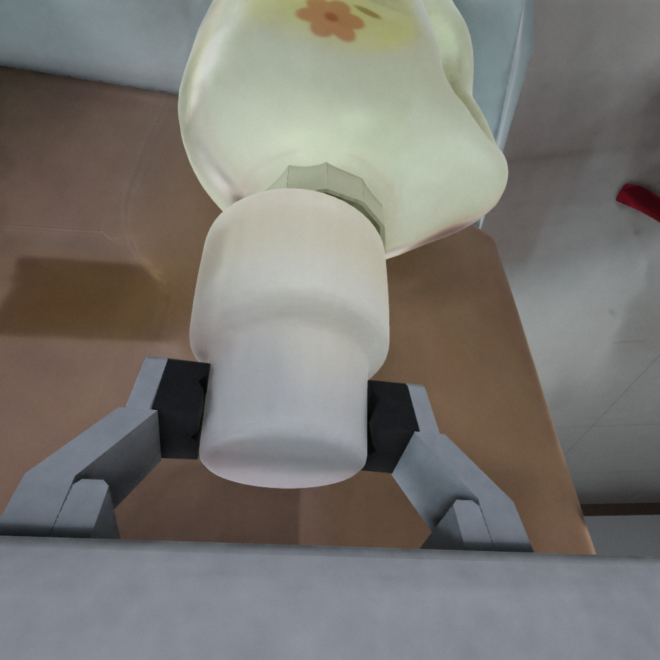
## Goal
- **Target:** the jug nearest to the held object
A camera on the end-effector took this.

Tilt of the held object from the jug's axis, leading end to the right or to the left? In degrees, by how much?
0°
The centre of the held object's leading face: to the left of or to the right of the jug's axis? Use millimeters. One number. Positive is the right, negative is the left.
-7
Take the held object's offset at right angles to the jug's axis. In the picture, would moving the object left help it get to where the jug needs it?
No
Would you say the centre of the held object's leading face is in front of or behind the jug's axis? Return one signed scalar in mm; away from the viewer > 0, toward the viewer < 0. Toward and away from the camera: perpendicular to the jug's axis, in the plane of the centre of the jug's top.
-11
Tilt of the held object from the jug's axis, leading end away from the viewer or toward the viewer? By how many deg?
1° away
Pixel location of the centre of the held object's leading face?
(296, 261)
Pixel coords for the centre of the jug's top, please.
(318, 247)
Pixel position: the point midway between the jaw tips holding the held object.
(288, 384)
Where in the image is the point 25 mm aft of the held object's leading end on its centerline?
(292, 322)
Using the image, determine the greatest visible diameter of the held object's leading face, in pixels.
179
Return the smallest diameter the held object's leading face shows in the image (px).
129
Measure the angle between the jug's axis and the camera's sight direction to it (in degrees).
44
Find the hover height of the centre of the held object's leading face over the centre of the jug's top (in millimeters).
19
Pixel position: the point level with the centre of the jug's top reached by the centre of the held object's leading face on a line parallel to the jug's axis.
(298, 223)
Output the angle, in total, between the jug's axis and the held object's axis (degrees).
1
